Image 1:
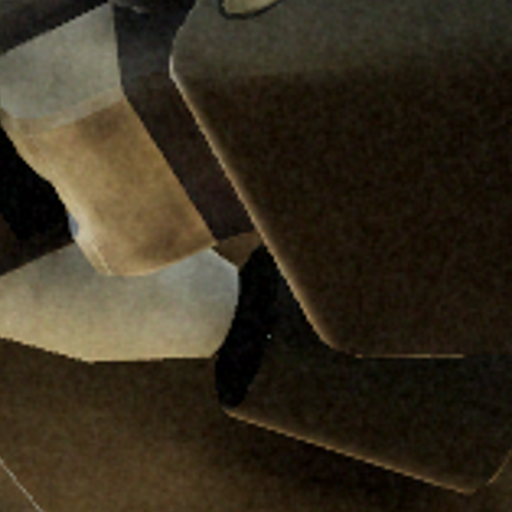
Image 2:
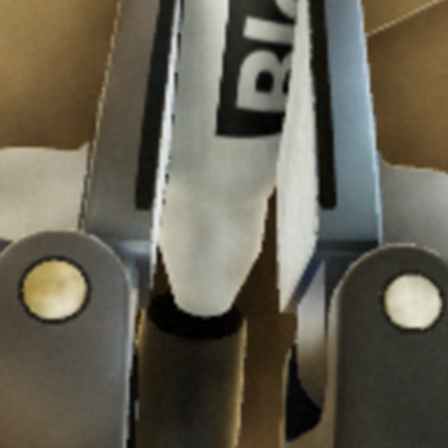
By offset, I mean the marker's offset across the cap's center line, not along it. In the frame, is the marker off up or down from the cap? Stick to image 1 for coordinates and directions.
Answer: up
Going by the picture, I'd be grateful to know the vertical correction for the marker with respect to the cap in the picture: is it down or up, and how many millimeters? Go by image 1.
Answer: Down, 0.8 mm
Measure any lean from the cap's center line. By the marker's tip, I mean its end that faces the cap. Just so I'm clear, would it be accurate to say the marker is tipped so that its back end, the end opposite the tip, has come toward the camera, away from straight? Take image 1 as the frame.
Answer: Yes
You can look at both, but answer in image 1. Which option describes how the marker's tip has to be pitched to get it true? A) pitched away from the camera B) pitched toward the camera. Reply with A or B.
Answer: B
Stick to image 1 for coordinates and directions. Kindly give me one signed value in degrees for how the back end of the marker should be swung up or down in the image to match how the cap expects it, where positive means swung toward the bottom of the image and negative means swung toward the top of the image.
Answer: +3°
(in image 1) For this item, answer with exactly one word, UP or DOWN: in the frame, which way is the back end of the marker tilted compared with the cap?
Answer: UP
